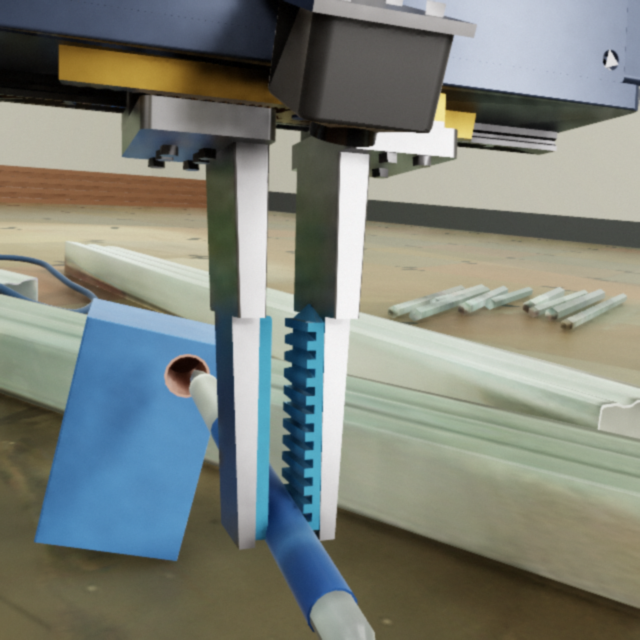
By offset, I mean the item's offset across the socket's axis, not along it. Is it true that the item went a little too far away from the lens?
No
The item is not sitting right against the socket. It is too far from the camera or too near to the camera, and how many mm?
Too near to the camera, by 6.5 mm.
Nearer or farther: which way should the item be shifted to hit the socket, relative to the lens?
Farther
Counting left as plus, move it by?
3.0 mm
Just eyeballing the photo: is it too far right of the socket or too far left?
It's too far right.
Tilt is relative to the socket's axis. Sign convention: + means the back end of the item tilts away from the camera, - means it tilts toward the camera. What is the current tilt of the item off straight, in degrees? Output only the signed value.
+5
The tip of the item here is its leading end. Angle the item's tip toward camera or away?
away
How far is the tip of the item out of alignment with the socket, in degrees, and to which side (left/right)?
5 degrees, left
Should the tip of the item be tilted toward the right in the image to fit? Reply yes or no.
yes
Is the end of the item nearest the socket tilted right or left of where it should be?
left
